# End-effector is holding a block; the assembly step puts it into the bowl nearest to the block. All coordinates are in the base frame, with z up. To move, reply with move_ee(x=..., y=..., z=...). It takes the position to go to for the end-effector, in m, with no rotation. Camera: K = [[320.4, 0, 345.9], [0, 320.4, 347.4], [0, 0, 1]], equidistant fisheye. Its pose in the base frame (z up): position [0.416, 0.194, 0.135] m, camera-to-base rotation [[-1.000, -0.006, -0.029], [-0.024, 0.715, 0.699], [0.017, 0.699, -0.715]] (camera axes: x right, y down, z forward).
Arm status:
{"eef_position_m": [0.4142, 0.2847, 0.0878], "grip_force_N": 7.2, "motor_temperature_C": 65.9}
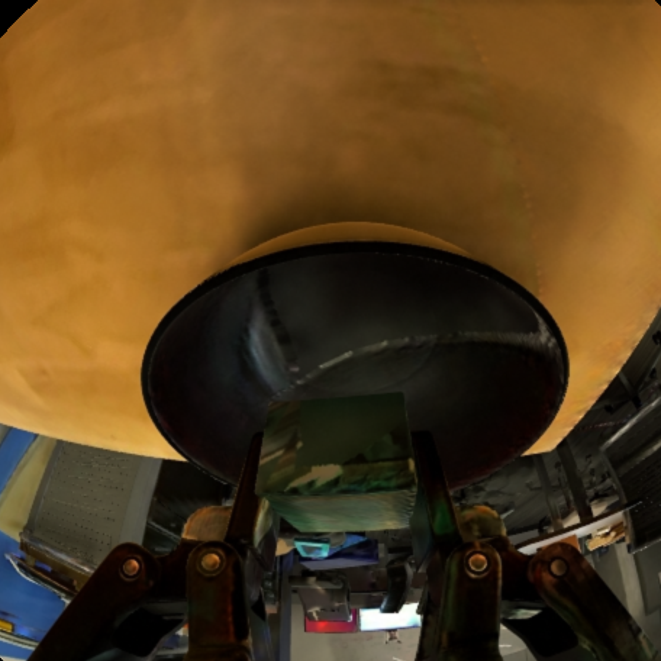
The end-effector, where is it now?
[0.4142, 0.2847, 0.0878]
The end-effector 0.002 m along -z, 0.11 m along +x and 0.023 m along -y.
move_ee(x=0.5242, y=0.2617, z=0.0858)
